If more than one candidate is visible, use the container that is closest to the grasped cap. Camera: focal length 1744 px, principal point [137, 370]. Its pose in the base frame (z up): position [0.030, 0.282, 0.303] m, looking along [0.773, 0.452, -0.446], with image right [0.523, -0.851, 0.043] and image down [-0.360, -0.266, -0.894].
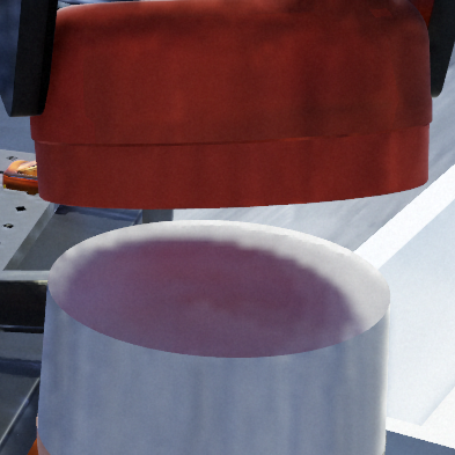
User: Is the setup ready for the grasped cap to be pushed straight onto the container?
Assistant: No. Tilt the grasped cap's top 6 degrees right and 15 degrees closer to the camera, pivoting on its leading end. Then push it straight on.

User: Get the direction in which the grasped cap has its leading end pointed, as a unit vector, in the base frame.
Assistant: [-0.18, -0.21, -0.96]

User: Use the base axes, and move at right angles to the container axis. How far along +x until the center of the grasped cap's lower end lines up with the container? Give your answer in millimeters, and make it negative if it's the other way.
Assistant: 0

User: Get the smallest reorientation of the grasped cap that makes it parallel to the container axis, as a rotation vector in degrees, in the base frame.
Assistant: [12, -10, 0]
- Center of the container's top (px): [219, 281]
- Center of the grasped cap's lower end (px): [232, 188]
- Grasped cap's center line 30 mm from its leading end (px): [226, 24]
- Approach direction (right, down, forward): [-0.04, 0.89, 0.45]
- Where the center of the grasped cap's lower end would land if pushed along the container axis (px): [225, 282]
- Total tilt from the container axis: 16 degrees
